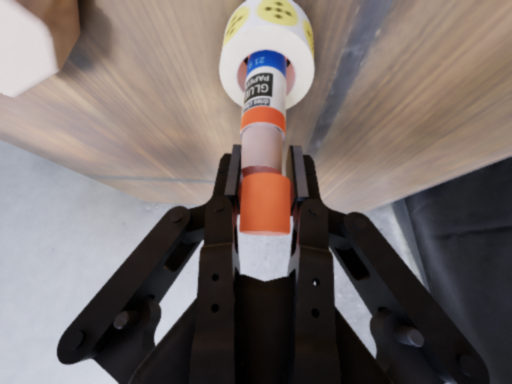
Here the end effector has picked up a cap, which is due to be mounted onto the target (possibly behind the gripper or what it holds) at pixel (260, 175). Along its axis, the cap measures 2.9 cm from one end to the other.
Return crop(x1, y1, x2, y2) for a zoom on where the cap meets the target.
crop(210, 150, 320, 260)
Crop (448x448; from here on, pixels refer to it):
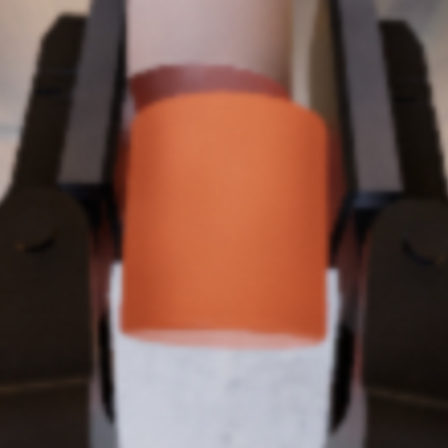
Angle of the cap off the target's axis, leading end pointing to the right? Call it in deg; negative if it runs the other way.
-1
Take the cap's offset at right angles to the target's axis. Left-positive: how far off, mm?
-3.5 mm
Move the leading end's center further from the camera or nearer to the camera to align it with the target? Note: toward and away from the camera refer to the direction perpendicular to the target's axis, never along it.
nearer
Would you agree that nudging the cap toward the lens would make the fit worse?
No
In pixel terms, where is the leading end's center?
[228, 131]
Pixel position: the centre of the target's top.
[204, 102]
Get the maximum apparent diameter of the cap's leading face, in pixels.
195 px
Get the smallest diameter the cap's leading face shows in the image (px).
71 px
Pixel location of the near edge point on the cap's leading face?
[232, 91]
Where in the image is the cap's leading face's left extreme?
[131, 128]
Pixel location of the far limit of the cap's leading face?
[224, 162]
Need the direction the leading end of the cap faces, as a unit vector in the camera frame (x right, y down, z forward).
[0.04, -0.95, 0.31]
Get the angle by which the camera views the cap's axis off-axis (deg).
69°
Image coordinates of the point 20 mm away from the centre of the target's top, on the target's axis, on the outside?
[195, 244]
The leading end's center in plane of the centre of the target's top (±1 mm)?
no
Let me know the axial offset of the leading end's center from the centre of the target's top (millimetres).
3.1 mm
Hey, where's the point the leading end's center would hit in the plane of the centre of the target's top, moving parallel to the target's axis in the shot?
[229, 111]
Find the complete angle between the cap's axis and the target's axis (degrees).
1°
